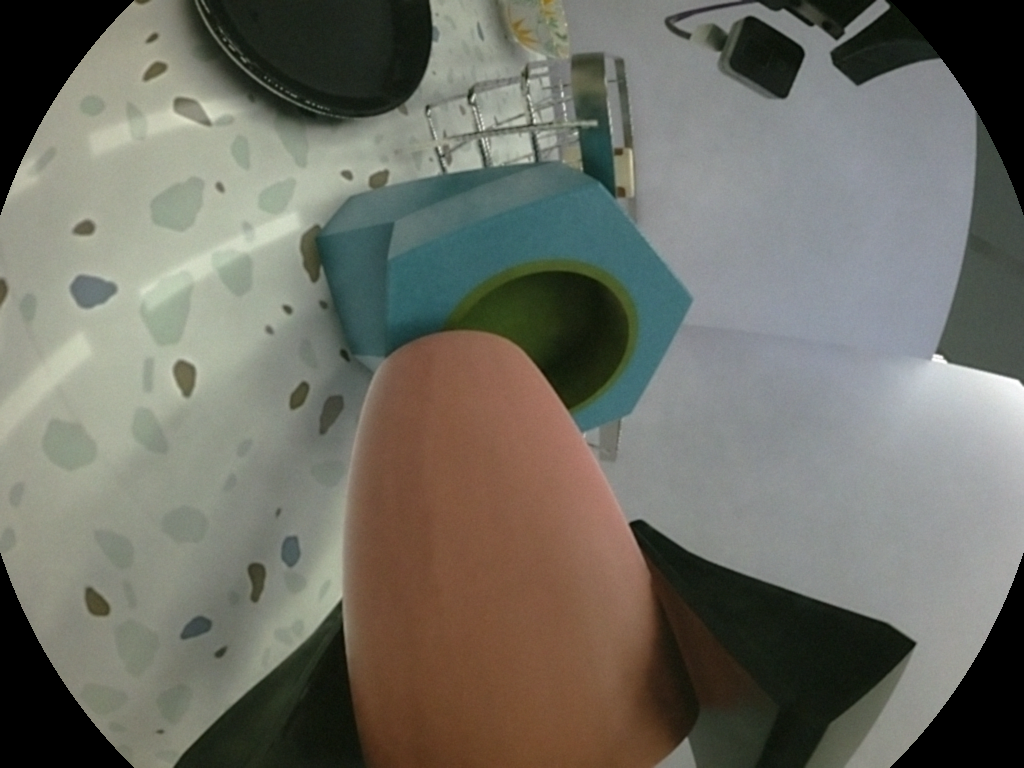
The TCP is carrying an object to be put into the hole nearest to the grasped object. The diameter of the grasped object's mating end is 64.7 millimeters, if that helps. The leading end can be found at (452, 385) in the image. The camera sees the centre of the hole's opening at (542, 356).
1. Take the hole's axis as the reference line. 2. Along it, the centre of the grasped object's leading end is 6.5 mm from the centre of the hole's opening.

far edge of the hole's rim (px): (552, 416)
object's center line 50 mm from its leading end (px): (482, 538)
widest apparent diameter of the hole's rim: 188 px
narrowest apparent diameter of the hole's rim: 141 px
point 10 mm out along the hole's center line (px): (550, 375)
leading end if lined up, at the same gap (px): (547, 368)
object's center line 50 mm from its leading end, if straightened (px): (474, 528)
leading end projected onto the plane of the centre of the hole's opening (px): (450, 372)

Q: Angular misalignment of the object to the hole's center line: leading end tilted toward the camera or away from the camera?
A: toward

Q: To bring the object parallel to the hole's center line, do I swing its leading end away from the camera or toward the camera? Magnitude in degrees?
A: away, 11 degrees
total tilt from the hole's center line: 11 degrees
